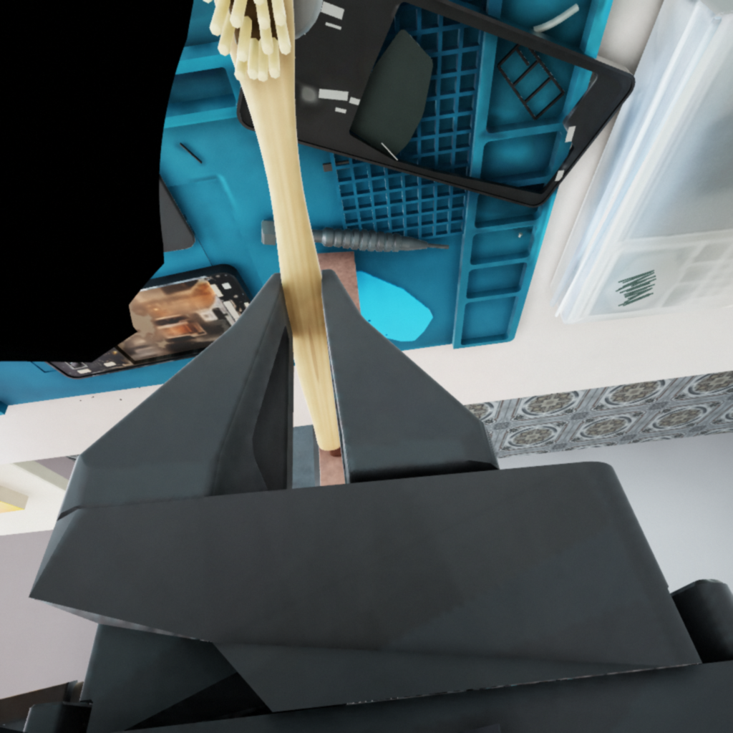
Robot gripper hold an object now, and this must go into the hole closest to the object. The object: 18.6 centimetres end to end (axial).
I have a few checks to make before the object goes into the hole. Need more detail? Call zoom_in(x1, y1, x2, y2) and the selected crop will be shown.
zoom_in(280, 380, 380, 480)
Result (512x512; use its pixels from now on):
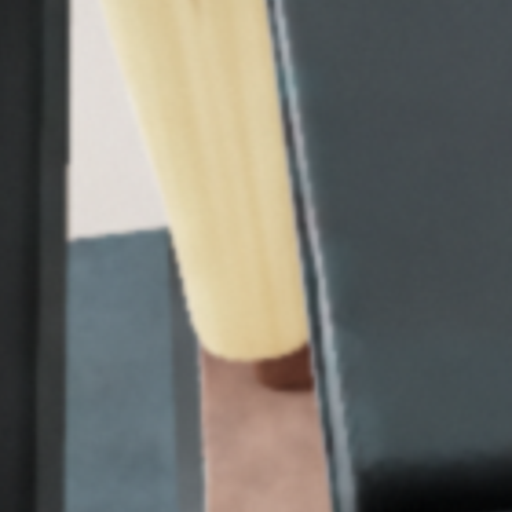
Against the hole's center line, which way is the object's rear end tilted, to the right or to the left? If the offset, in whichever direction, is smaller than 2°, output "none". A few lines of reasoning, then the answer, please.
Leading end at [258, 347]
50 mm back along its center line: [209, 54]
If it were straight, that would be at [219, 58]
The difference has a component of 9.5 px to the left
At about 14.63 px/mm, that's 9.5 / 14.63 = 0.6 mm
Its rear end leans asin(0.6 / 50) = 1° that way, so its leading end points to the right
So: none
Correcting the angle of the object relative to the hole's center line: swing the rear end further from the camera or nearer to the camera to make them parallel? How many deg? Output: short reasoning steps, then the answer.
If it were straight, the object would be seen about 23° from end-on
It's seen about 24° from end-on
Its rear end leans 24 - 23 = 1° further from the camera, so its leading end points nearer to the camera
So: nearer, 1°
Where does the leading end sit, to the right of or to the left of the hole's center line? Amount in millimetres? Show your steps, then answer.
Leading end at [258, 347], hole at [325, 349]
Gap along the axis ≈ 6.7 mm
Pushed straight in, it lands at [262, 377]
Its miss has a component of 65.6 px to the left
Scale that way ≈ 11.26 px/mm
Offset = 65.6 / 11.26 = 5.8 mm
So: left, 5.8 mm
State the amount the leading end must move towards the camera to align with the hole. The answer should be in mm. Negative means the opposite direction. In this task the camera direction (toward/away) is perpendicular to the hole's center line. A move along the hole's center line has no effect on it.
-1.9
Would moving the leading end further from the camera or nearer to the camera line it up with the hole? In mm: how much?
further, 1.9 mm
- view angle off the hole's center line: 23°
